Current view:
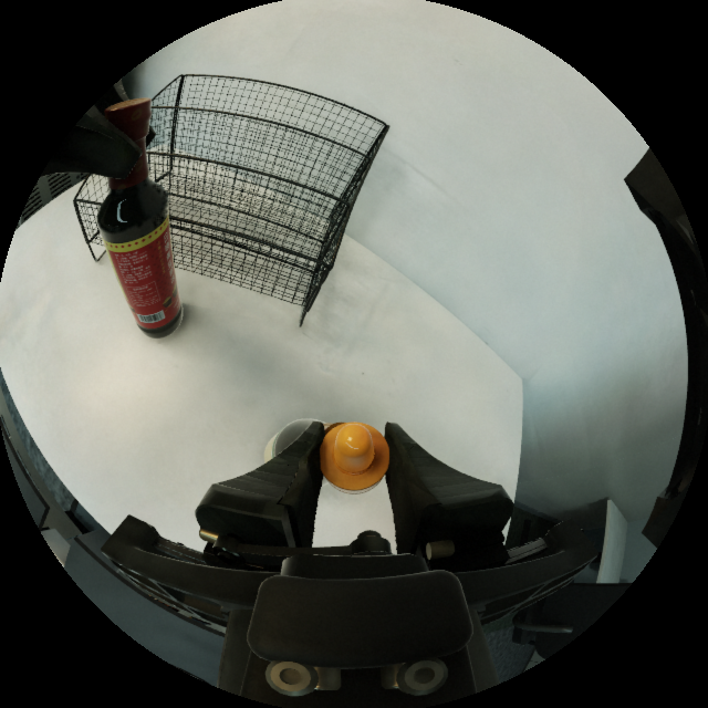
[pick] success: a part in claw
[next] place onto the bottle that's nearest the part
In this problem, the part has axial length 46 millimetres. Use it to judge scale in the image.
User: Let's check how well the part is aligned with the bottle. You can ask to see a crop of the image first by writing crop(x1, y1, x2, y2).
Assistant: crop(240, 350, 460, 570)
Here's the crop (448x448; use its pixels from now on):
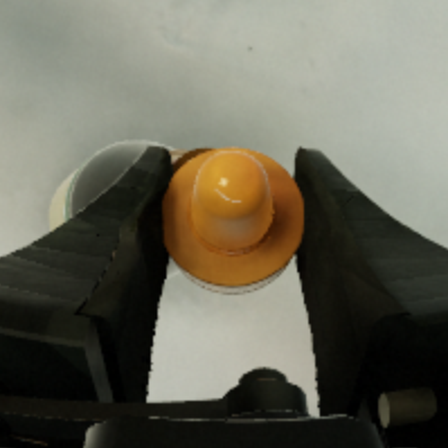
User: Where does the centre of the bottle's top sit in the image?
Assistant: (210, 194)
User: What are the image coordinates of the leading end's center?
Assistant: (232, 230)
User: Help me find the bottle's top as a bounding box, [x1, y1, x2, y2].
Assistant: [163, 147, 252, 241]
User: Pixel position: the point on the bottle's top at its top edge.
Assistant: (201, 147)
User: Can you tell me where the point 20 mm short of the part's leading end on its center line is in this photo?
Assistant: (232, 213)
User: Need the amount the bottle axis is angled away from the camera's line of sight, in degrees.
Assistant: 23.7
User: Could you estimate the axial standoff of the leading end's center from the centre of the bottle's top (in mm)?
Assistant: 11.6
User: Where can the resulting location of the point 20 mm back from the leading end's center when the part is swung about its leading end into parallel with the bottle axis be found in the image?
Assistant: (274, 226)
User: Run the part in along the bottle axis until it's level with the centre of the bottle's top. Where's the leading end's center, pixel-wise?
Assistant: (212, 232)
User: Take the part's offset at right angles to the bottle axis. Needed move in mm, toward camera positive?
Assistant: -1.2 mm
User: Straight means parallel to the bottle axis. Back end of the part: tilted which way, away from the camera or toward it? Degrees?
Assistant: Toward the camera, 23.4°
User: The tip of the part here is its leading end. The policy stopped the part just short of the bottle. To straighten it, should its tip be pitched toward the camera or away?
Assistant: Its tip should be pitched toward the camera.
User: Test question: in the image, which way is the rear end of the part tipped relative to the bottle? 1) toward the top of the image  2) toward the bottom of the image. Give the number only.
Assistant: 1
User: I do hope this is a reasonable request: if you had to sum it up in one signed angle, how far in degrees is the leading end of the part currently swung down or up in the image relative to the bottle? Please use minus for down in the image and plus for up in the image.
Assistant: -12.5°
